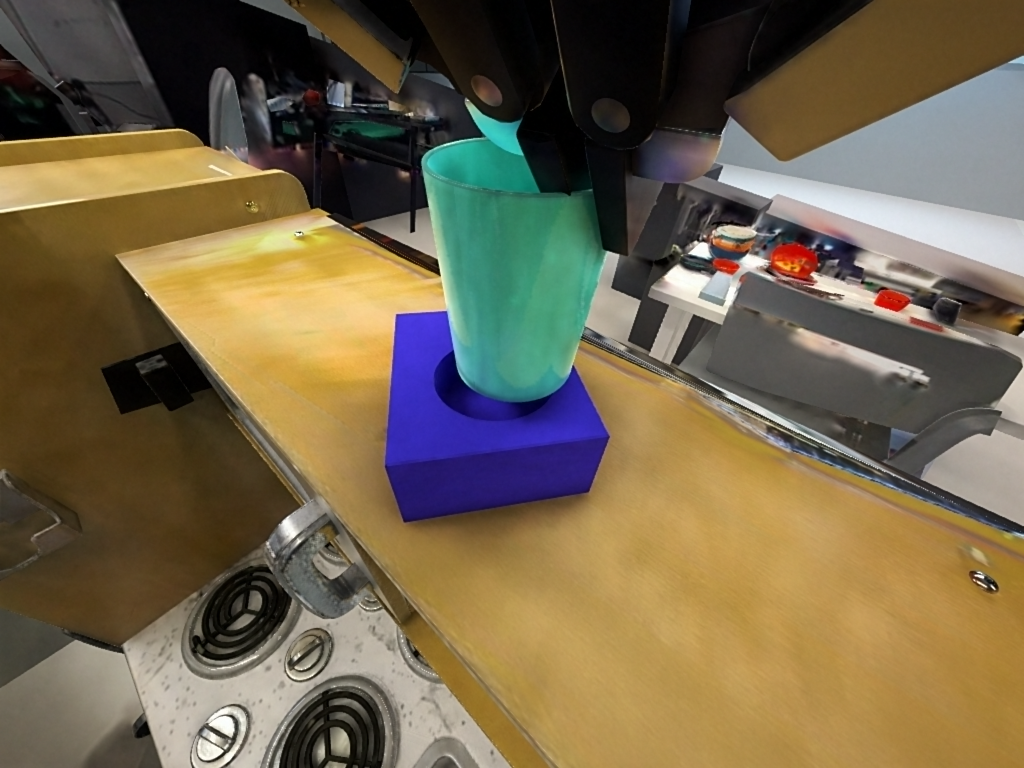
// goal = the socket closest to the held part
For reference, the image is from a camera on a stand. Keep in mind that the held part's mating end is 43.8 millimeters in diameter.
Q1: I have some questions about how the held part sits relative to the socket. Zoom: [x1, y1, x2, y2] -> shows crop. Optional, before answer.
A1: [320, 120, 710, 510]
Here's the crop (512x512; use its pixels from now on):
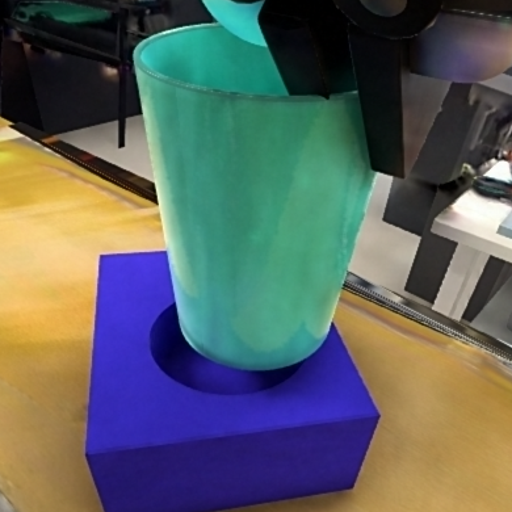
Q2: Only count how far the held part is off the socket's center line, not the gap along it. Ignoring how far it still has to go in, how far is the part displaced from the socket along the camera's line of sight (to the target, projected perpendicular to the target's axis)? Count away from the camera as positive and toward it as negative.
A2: -1.1 mm
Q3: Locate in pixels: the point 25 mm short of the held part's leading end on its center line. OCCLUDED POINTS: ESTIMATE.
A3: (258, 240)
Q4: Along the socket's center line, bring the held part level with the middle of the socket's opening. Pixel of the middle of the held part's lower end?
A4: (253, 338)
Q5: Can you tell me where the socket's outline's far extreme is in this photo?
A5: (233, 288)
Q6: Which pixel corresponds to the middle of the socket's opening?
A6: (229, 335)
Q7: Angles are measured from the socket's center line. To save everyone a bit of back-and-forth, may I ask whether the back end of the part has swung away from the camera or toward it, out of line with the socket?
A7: Toward
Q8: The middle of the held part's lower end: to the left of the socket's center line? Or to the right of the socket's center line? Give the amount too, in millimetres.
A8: 6.9 mm right
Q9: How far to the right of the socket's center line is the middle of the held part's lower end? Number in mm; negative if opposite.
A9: 6.9
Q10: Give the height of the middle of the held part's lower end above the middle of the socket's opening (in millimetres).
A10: 8.0
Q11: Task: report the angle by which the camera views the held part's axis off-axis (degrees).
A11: 48.6
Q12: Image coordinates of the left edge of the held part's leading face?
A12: (180, 315)
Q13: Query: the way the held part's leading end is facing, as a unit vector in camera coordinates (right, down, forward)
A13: [-0.03, 0.71, 0.71]
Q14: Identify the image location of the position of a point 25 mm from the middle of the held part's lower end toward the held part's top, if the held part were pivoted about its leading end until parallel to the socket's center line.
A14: (260, 238)
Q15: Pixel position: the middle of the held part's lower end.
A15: (254, 317)
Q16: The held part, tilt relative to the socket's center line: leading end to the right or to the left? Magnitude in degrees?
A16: 1.0 degrees right
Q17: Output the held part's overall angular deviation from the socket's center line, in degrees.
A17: 2.3
